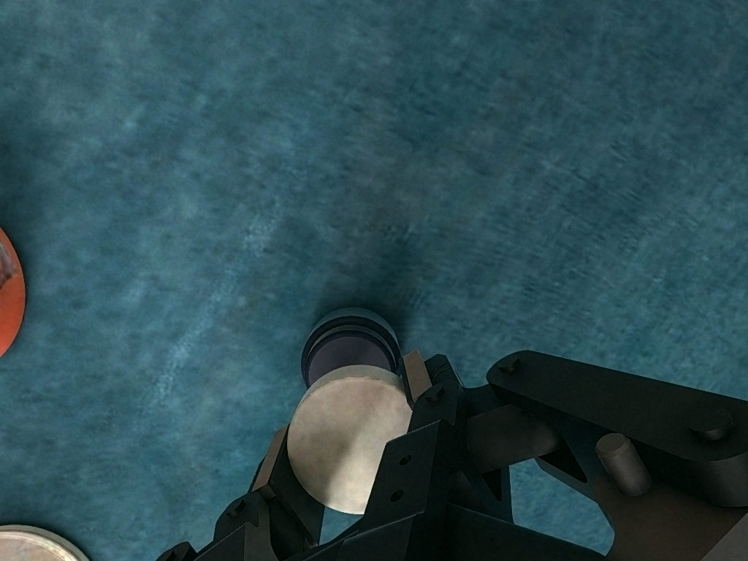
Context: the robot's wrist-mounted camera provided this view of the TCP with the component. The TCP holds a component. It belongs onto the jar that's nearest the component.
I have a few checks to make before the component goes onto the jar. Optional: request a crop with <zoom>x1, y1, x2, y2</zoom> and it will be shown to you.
<zoom>220, 250, 490, 520</zoom>
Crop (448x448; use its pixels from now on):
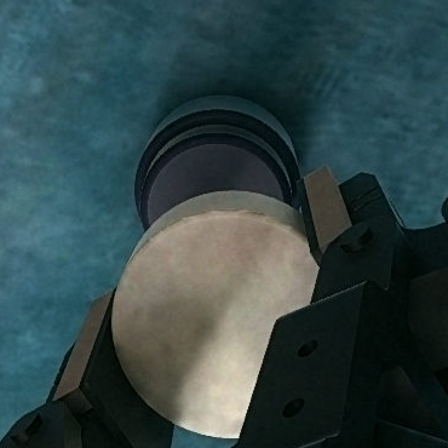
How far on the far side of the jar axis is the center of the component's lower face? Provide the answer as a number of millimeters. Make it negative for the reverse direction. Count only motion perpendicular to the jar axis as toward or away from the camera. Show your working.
Leading end at x=234, y=297, jar at x=215, y=210
Gap along the axis ≈ 35.8 mm
Pushed straight on, it lands at x=236, y=226
Its miss has a component of 15.1 px farther from the camera
Scale that way ≈ 4.3 px/mm
Offset = 15.1 / 4.3 = 3.5 mm
Final answer: 3.5
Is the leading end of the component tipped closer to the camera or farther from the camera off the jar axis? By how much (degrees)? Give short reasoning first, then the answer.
If it were straight, the component would be seen about 25° from end-on
It's seen about 23° from end-on
Its tail end leans 25 - 23 = 2° closer to the camera, so its leading end points farther from the camera
Final answer: Farther, 2 degrees
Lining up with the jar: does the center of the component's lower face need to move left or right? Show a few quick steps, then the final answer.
Leading end at x=234, y=297, jar at x=215, y=210
Gap along the axis ≈ 35.8 mm
Pushed straight on, it lands at x=236, y=226
Its miss has a component of 21.9 px right
Scale that way ≈ 4.48 px/mm
Offset = 21.9 / 4.48 = 4.9 mm
Final answer: Left
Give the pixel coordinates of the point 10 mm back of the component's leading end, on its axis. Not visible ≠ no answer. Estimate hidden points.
x=230, y=320
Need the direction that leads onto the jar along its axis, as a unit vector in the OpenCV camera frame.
[-0.01, -0.15, 0.99]
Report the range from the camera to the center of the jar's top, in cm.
19.1 cm
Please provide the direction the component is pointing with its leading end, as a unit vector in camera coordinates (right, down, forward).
[0.03, -0.11, 0.99]
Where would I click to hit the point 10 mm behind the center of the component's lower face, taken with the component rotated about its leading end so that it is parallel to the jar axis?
x=233, y=323
